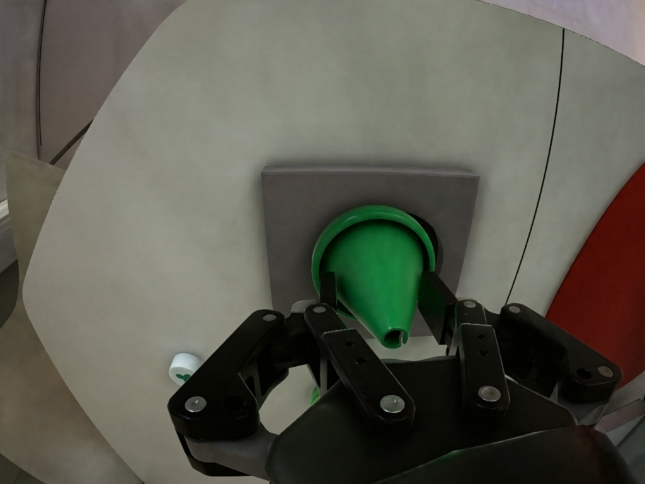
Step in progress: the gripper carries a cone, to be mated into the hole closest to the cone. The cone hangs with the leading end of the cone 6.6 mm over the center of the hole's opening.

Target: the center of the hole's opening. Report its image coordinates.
(387, 265)
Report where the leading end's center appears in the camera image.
(372, 263)
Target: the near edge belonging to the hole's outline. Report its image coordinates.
(372, 214)
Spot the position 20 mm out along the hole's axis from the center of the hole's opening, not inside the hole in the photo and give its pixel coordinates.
(394, 284)
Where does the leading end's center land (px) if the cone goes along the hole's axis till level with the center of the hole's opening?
(371, 257)
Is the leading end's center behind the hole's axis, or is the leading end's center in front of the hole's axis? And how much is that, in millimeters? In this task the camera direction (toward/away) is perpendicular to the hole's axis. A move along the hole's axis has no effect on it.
8.9 mm in front
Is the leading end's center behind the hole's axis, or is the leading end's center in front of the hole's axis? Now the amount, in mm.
8.9 mm in front
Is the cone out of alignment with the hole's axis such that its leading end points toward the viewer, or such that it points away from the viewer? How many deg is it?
4° away
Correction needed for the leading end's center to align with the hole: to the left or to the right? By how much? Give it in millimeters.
8.2 mm right
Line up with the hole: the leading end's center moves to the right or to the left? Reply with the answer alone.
Right
